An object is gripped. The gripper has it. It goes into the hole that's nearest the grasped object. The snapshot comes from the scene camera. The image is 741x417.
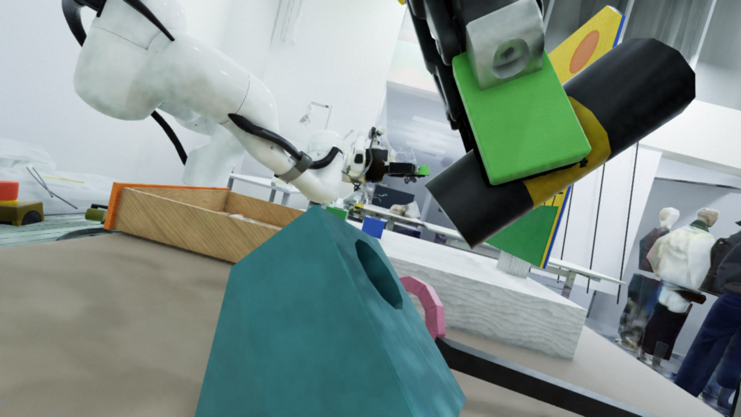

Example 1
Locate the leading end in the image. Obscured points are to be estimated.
[446, 216]
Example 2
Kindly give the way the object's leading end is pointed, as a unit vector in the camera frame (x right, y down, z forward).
[-0.80, 0.58, 0.17]
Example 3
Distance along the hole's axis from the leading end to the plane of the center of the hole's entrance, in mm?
29 mm
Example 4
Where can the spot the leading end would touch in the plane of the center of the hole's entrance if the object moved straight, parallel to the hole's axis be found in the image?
[376, 263]
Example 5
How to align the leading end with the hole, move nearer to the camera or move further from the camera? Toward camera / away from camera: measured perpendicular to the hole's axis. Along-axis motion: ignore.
nearer
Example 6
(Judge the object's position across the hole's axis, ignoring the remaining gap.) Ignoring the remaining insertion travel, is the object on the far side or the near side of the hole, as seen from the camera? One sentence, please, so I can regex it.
It is on the far side.
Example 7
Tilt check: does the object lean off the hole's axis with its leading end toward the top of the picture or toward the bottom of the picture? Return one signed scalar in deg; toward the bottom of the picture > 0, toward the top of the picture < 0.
1
